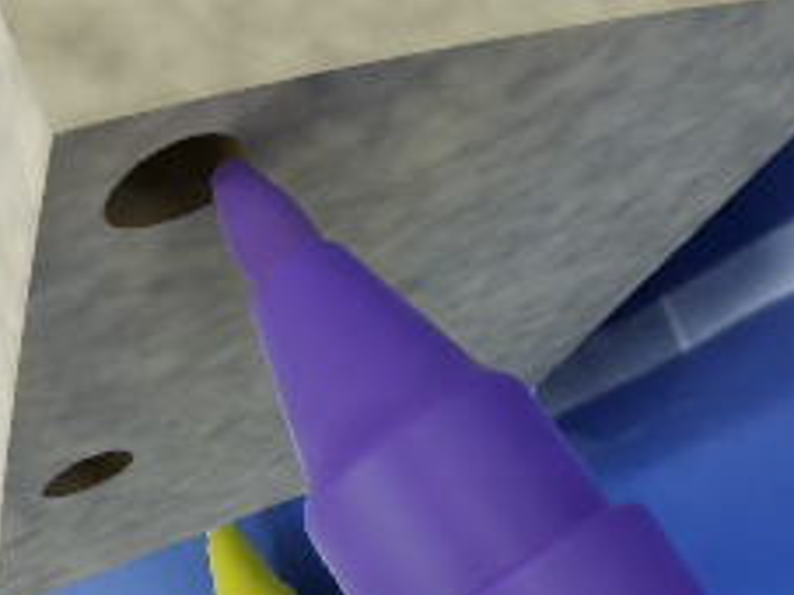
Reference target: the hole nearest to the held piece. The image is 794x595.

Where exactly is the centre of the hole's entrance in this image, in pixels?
(178, 182)
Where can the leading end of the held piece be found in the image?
(222, 163)
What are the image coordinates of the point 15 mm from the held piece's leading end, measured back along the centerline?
(370, 381)
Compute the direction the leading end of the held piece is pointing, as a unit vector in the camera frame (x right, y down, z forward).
[-0.54, -0.80, 0.24]
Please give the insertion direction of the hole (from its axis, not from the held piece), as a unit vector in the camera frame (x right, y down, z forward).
[-0.44, -0.88, 0.17]
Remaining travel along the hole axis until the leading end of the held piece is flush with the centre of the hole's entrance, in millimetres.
0 mm
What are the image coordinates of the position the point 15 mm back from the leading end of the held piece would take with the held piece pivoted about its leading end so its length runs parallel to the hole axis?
(341, 406)
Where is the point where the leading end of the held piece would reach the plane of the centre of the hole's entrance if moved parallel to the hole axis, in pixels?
(221, 160)
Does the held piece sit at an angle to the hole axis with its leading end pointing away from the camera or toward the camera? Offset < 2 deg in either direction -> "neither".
Away
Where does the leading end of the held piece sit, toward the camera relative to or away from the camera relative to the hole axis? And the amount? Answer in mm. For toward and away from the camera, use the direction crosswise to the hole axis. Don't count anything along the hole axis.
0 mm
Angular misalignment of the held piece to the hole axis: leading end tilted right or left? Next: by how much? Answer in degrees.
7 deg left
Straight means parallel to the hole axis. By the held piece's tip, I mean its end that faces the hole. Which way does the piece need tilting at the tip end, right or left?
Right
